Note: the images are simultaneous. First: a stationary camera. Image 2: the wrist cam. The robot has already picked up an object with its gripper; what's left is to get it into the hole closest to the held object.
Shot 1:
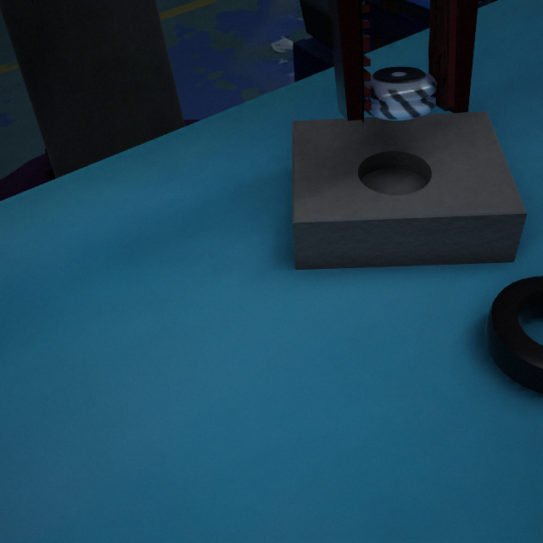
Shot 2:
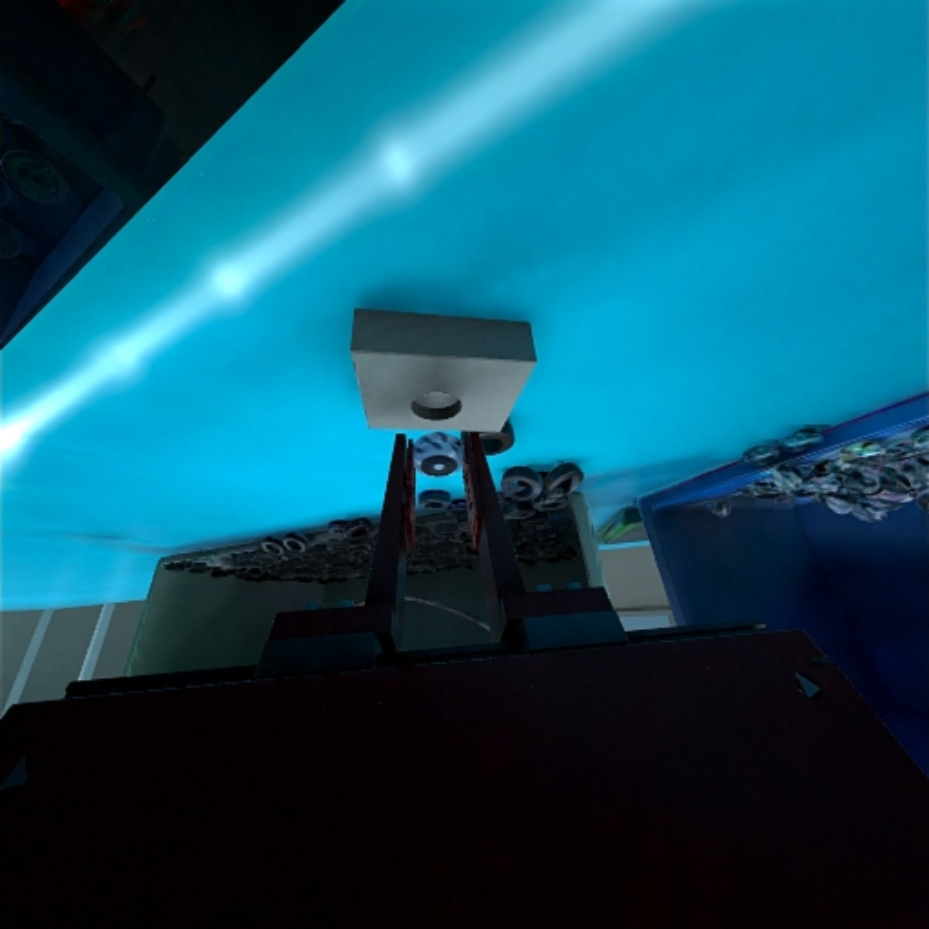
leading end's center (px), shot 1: (397, 112)
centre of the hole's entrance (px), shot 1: (394, 172)
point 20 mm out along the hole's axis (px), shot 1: (398, 119)
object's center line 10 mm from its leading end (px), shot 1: (398, 80)
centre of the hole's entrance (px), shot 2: (436, 407)
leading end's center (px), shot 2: (437, 444)
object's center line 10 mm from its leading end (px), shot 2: (438, 463)
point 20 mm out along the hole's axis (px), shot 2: (437, 445)
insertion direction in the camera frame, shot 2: [-0.06, -0.92, 0.38]
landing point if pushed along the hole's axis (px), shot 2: (436, 404)
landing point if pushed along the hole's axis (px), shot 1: (393, 167)
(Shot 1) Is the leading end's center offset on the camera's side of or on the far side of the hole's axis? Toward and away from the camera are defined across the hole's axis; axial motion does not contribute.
far side
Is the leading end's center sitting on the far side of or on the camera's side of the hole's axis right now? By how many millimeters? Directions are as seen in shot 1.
far side, 2.5 mm
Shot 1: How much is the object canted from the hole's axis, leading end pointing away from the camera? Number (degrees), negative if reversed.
-12
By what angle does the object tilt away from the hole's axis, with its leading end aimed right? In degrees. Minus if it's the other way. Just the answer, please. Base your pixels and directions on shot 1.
2
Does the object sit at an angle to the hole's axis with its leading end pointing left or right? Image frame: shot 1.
right
